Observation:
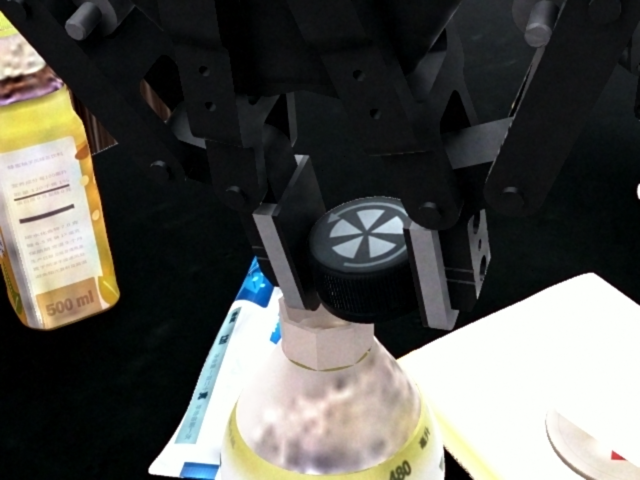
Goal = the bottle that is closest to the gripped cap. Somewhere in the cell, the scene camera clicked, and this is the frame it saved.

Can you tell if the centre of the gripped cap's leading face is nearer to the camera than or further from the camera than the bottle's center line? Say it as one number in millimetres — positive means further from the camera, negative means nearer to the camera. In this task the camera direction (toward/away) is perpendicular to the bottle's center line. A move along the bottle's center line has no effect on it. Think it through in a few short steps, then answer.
Bottom at (376, 280), bottle at (325, 303)
Gap along the axis ≈ 9.1 mm
Pushed straight on, it lands at (376, 308)
Its miss has a component of 5.9 px nearer to the camera
Scale that way ≈ 2.28 px/mm
Offset = 5.9 / 2.28 = 2.6 mm
=> -2.6
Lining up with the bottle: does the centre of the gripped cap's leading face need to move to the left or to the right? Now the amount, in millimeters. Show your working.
Bottom at (376, 280), bottle at (325, 303)
Gap along the axis ≈ 9.1 mm
Pushed straight on, it lands at (376, 308)
Its miss has a component of 51.5 px to the right
Scale that way ≈ 3.76 px/mm
Offset = 51.5 / 3.76 = 13.7 mm
=> left, 13.7 mm
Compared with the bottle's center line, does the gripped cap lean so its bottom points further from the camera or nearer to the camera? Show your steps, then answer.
If it were straight, the gripped cap would be seen about 54° from end-on
It's seen about 48° from end-on
Its top leans 54 - 48 = 6° nearer to the camera, so its bottom points further from the camera
=> further
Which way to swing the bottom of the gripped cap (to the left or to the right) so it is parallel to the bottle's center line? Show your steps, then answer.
Bottom at (376, 280)
10 mm back along its center line: (370, 251)
If it were straight, that would be at (376, 248)
The difference has a component of 6.3 px to the left
At about 3.96 px/mm, that's 6.3 / 3.96 = 1.6 mm
Its top leans asin(1.6 / 10) = 9° that way, so its bottom points to the right
=> left
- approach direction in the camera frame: [0.04, 0.84, 0.55]
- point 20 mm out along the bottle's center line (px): (322, 240)
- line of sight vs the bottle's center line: 53 degrees
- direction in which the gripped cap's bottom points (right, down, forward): [0.20, 0.75, 0.63]
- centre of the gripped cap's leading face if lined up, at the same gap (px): (324, 275)
